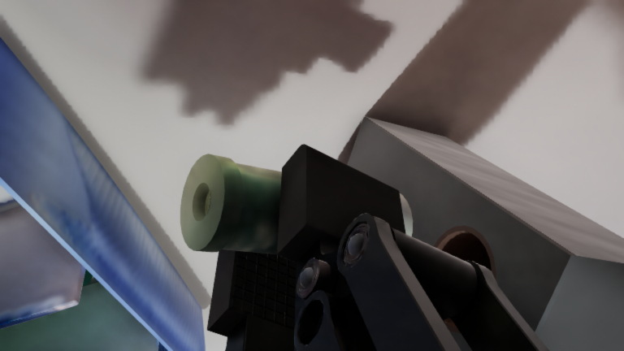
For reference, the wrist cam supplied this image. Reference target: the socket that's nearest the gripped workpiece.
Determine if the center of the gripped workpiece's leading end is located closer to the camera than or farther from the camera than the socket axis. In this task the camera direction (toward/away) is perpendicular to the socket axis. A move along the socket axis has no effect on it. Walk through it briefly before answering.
Leading end at x=384, y=227, socket at x=457, y=278
Gap along the axis ≈ 11.7 mm
Pushed straight in, it lands at x=433, y=235
Its miss has a component of 29.1 px farther from the camera
Scale that way ≈ 3.36 px/mm
Offset = 29.1 / 3.36 = 8.7 mm
So: Farther

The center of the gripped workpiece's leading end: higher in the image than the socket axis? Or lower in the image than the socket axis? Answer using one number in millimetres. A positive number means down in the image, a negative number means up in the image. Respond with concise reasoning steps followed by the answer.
Leading end at x=384, y=227, socket at x=457, y=278
Gap along the axis ≈ 11.7 mm
Pushed straight in, it lands at x=433, y=235
Its miss has a component of 38.4 px up in the image
Scale that way ≈ 5.24 px/mm
Offset = 38.4 / 5.24 = 7.3 mm
So: -7.3

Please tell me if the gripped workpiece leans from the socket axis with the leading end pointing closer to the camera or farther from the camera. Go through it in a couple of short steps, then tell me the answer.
If it were straight, the gripped workpiece would be seen about 57° from end-on
It's seen about 47° from end-on
Its back end leans 57 - 47 = 10° closer to the camera, so its leading end points farther from the camera
So: Farther

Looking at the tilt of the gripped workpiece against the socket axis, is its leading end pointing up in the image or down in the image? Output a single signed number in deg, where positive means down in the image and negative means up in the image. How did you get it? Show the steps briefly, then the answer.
Leading end at x=384, y=227
30 mm back along its center line: x=248, y=208
If it were straight, that would be at x=235, y=204
The difference has a component of 3.6 px down in the image
At about 6.06 px/mm, that's 3.6 / 6.06 = 0.6 mm
Its back end leans asin(0.6 / 30) = 1° that way, so its leading end points up in the image
So: -1

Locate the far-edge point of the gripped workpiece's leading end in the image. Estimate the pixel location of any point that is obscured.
x=358, y=225

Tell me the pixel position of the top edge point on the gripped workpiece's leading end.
x=388, y=189

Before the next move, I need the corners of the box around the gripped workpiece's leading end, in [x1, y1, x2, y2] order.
[358, 189, 412, 267]

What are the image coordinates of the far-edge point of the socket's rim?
x=428, y=272

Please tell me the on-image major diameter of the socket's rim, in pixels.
96

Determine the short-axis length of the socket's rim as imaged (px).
63

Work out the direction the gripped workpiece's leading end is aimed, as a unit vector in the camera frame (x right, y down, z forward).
[0.80, 0.15, 0.58]

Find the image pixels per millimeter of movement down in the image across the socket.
5.5

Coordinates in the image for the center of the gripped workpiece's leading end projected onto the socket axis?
x=405, y=271
